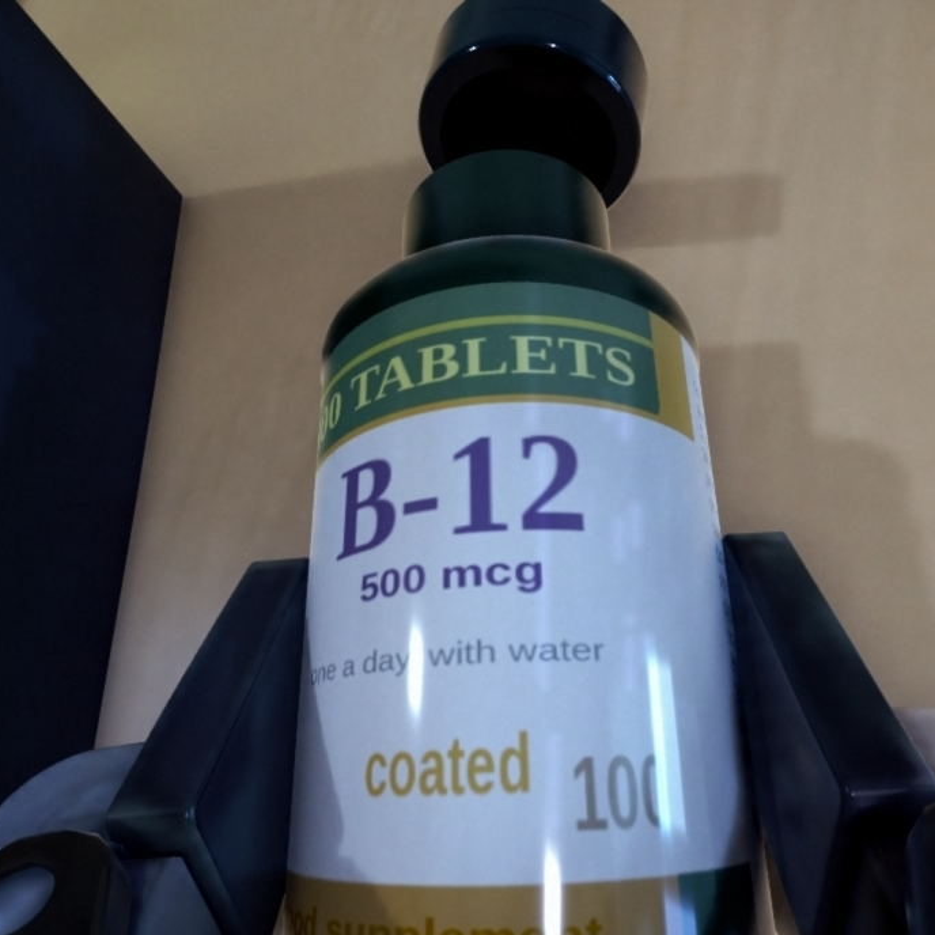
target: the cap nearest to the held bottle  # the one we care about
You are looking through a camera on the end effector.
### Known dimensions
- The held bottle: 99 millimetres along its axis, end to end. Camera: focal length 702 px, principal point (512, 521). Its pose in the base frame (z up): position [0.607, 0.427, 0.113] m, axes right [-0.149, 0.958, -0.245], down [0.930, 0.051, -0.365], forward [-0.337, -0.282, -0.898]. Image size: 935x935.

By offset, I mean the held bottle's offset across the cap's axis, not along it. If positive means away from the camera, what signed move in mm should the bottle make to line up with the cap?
+8.7 mm
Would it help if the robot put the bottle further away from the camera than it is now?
Yes
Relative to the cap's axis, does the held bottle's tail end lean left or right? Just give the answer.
right
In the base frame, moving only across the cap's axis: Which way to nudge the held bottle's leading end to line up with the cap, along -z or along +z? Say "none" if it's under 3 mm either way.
-z
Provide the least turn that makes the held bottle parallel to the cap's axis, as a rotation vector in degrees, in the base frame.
[0, -2, -10]
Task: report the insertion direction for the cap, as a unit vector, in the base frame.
[-1.00, 0.00, 0.00]
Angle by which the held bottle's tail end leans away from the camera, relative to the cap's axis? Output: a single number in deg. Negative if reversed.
-2
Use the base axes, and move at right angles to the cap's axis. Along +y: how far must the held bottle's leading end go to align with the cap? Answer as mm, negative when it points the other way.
-2.5
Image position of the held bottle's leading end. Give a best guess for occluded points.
(505, 234)
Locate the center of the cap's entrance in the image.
(527, 151)
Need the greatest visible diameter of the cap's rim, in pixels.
178
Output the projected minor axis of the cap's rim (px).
147
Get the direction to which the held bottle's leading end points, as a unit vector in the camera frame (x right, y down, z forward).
[-0.03, -0.94, 0.34]
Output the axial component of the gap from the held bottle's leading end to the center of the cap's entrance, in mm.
26.5
